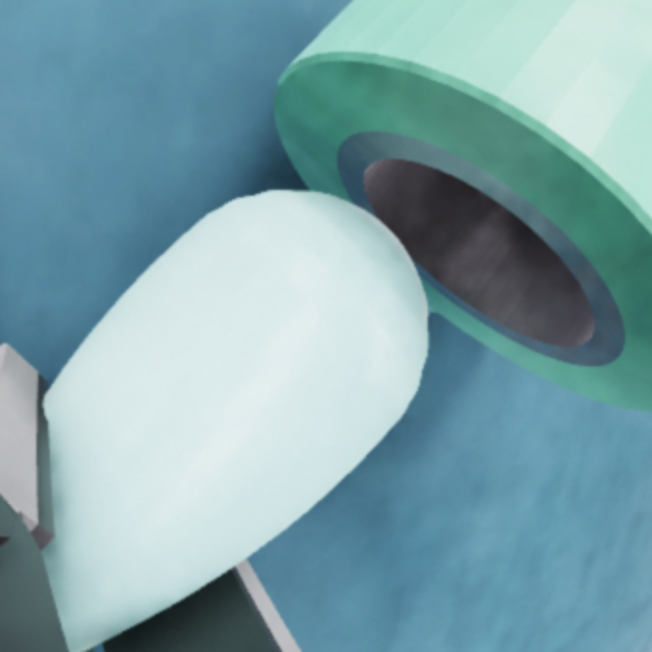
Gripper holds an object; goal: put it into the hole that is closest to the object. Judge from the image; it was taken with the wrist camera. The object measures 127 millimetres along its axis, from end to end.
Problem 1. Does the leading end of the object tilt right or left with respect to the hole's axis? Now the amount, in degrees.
7.7 deg right
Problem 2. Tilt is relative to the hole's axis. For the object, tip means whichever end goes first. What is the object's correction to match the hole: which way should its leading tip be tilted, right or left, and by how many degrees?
Left, 7.7 degrees
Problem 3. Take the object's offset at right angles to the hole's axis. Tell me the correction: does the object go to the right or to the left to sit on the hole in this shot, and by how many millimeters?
To the right, 10 millimeters
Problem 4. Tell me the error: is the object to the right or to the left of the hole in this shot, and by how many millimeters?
To the left, 10 millimeters
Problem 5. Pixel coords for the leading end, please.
(388, 235)
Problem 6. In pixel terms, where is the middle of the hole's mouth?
(475, 260)
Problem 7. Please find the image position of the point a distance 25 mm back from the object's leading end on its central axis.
(232, 387)
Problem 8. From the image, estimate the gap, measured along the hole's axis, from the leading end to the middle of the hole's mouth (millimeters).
4
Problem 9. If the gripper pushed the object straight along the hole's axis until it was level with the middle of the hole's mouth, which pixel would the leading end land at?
(410, 207)
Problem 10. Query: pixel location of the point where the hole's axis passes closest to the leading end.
(454, 288)
